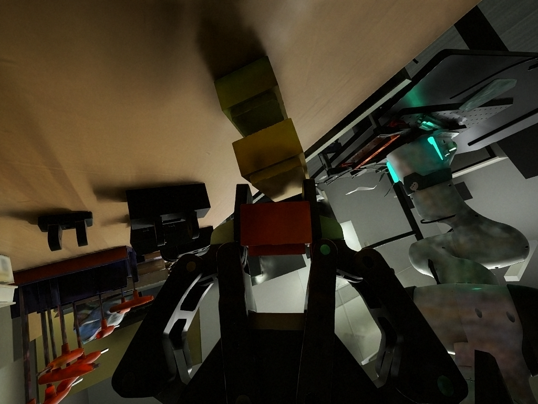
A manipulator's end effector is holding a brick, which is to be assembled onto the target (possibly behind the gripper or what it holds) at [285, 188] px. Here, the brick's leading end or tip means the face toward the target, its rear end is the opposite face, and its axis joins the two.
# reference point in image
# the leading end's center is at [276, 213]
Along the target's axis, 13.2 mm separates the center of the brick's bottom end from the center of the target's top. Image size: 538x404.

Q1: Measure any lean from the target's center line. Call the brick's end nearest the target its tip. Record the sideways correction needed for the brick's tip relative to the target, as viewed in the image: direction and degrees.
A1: Left, 15°
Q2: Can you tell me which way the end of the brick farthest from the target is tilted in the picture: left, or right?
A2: Left
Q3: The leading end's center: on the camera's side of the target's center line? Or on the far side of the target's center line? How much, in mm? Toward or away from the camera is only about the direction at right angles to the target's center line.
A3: Can't tell exactly from this view: somewhere between 8 mm to the camera's side and 3 mm to the far side. I'd look again from closer, or from another side.
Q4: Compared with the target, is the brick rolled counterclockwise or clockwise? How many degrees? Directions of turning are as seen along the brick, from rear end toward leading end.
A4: Clockwise, 11°
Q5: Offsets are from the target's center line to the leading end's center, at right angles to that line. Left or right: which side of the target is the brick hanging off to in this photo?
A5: left
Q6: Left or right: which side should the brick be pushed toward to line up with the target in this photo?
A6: right
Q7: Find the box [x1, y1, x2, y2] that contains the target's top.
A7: [249, 164, 309, 202]
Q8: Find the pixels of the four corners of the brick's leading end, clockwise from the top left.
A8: [240, 203], [309, 200], [299, 220], [256, 221]
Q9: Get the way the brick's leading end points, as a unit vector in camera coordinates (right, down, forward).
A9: [-0.03, -0.97, 0.22]
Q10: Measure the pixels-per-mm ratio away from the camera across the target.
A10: 0.4
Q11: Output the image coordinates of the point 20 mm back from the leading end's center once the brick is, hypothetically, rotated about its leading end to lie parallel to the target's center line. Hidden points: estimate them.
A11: [287, 246]
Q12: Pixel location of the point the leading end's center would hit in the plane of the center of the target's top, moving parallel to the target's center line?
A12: [270, 193]
